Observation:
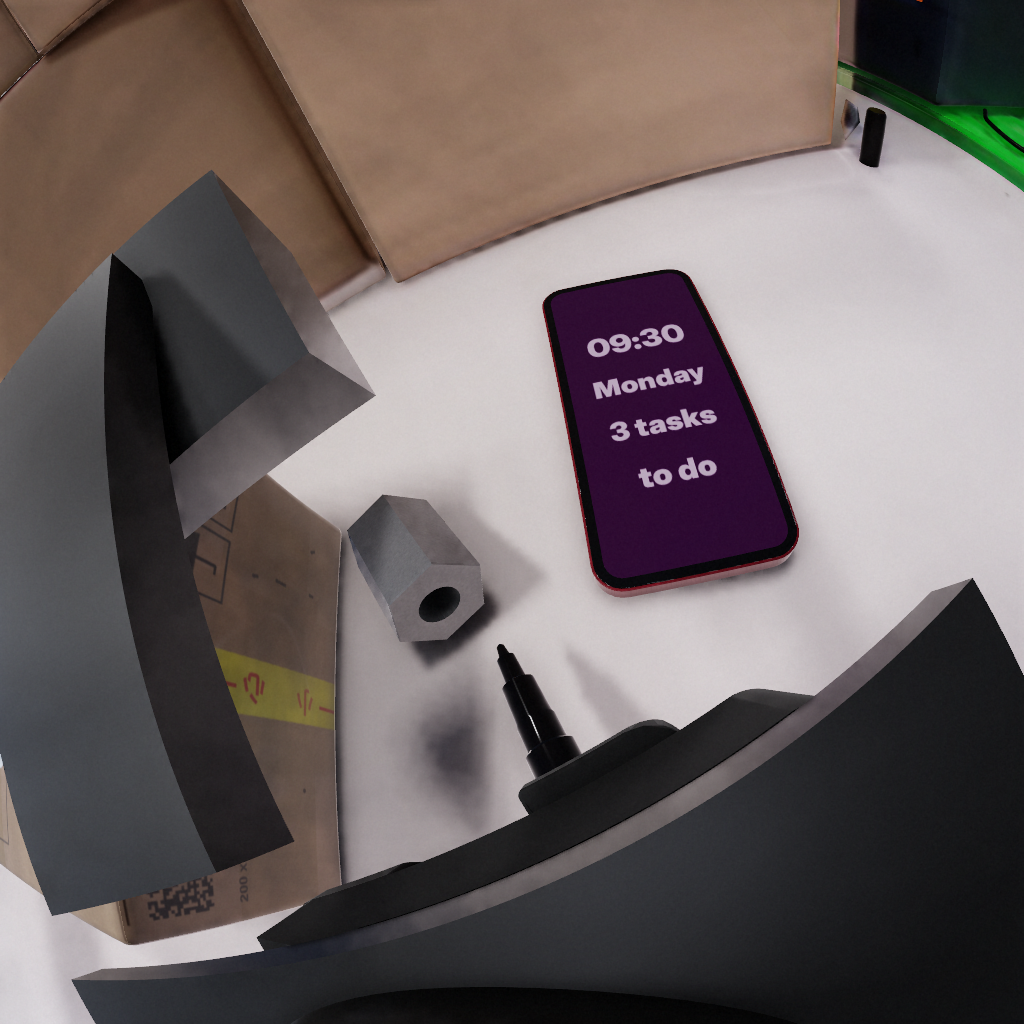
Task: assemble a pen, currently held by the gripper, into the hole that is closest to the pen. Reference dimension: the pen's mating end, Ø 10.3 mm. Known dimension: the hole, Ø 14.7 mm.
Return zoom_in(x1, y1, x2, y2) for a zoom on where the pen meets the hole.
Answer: zoom_in(370, 550, 610, 790)
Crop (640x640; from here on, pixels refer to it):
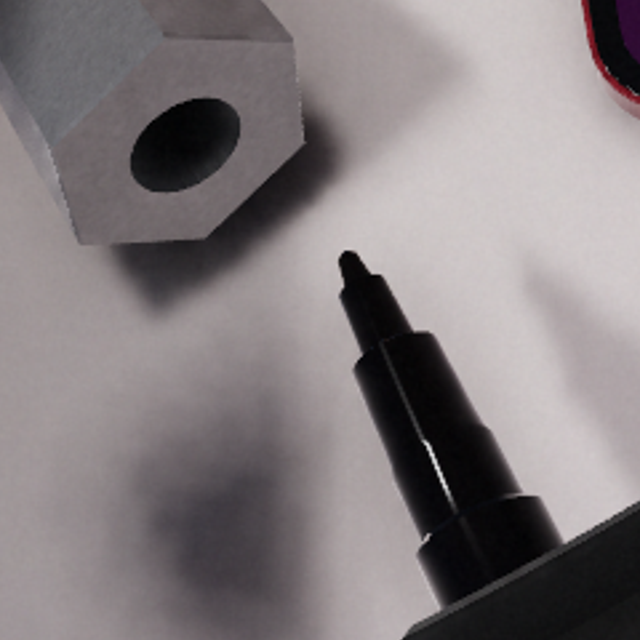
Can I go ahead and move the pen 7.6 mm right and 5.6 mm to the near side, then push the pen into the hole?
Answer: Not yet. That move goes the wrong way. Tilt the pen's back end 11° right and 2° to the near side, pivoting on its leading end. Shift the pen 7.6 mm left and 5.6 mm to the near side. Then push it straight in.
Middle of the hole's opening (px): (186, 146)
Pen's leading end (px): (344, 250)
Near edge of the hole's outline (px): (161, 113)
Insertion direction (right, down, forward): [-0.53, -0.51, 0.68]
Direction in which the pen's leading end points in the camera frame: [-0.38, -0.63, 0.68]
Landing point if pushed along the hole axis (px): (254, 133)
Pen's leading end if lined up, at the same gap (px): (272, 268)
